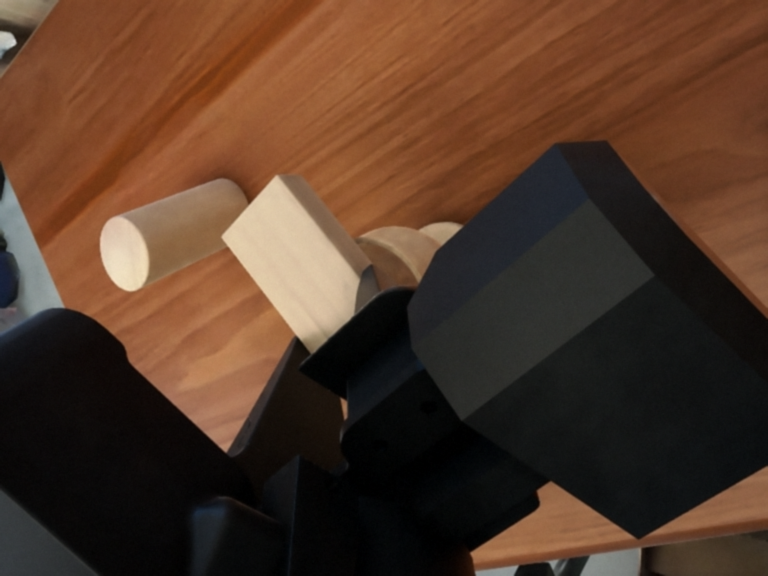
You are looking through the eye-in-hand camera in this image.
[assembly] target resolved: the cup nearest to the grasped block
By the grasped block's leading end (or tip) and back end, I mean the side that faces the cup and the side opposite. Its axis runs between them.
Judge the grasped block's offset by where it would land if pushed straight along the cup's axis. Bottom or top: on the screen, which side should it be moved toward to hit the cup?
bottom
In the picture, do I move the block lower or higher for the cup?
Move it lower in the picture.
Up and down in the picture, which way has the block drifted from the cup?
Up
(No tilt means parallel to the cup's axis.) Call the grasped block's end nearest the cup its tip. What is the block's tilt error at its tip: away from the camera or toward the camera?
The tip is off by 10° away from the camera.
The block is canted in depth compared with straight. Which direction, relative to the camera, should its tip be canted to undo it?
Toward the camera
